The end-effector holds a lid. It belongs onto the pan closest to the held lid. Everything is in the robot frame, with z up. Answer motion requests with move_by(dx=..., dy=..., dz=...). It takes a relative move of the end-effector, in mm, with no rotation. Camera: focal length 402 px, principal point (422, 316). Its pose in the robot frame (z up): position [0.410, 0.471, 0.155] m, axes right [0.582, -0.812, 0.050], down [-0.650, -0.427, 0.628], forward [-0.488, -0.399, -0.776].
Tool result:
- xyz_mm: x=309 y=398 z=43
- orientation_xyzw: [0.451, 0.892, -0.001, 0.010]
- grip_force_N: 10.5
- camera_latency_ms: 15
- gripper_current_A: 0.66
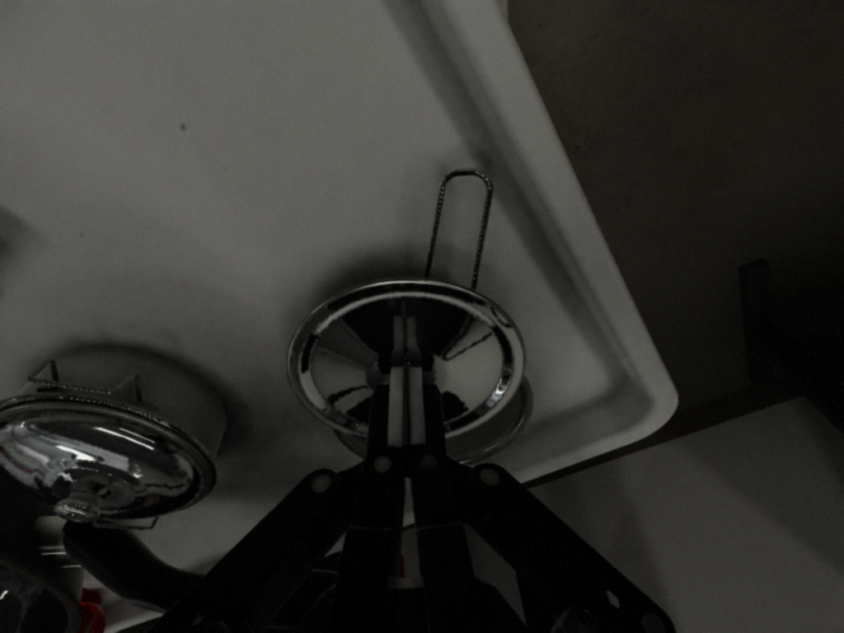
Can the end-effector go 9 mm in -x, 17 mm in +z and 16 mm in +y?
move_by(dx=-9, dy=16, dz=17)
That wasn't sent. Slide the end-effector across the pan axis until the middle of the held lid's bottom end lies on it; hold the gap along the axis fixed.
move_by(dx=-22, dy=-29, dz=0)
